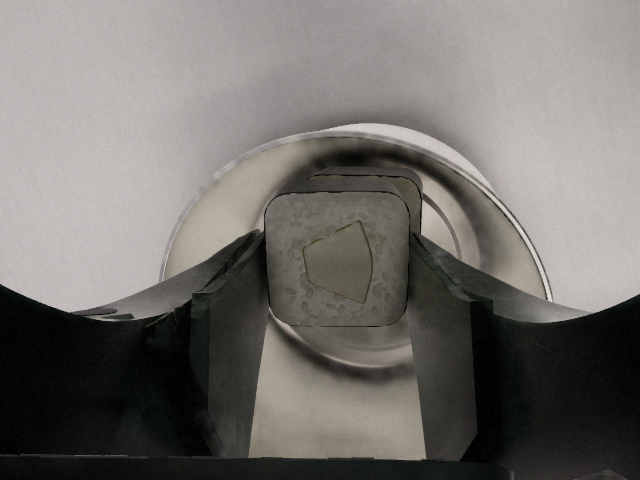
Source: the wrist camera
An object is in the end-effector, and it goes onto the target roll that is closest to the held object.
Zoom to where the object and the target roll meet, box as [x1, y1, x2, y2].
[210, 100, 460, 350]
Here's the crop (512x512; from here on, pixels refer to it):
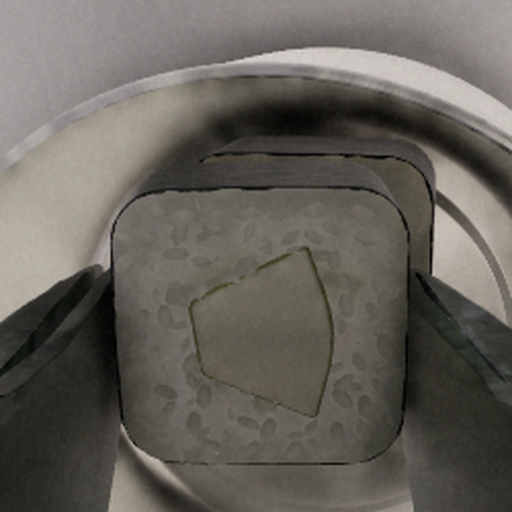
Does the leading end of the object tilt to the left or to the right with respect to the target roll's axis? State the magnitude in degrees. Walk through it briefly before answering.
Leading end at (262, 285)
20 mm back along its center line: (260, 325)
If it were straight, that would be at (236, 323)
The difference has a component of 23.8 px to the right
At about 6.89 px/mm, that's 23.8 / 6.89 = 3.5 mm
Its rear end leans asin(3.5 / 20) = 10° that way, so its leading end points to the left
Answer: left, 10°
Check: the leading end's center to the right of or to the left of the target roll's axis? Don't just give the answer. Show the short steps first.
Leading end at (262, 285), target roll at (301, 279)
Gap along the axis ≈ 6.4 mm
Pushed straight on, it lands at (270, 275)
Its miss has a component of 31.5 px to the left
Scale that way ≈ 5.87 px/mm
Offset = 31.5 / 5.87 = 5.4 mm
Answer: left
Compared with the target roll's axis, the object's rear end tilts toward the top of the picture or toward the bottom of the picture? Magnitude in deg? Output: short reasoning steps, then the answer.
Leading end at (262, 285)
20 mm back along its center line: (260, 325)
If it were straight, that would be at (236, 323)
The difference has a component of 1.5 px toward the bottom of the picture
At about 6.67 px/mm, that's 1.5 / 6.67 = 0.2 mm
Its rear end leans asin(0.2 / 20) = 1° that way, so its leading end points toward the top of the picture
Answer: down, 1°
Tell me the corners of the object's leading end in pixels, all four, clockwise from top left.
(130, 161), (393, 157), (386, 402), (143, 402)
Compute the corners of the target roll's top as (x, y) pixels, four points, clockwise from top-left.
(177, 151), (436, 155), (424, 406), (183, 387)
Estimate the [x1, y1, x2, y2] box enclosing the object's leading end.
[130, 157, 393, 402]
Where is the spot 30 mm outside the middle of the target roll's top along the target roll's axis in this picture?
(268, 336)
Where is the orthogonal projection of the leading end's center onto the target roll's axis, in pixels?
(295, 290)
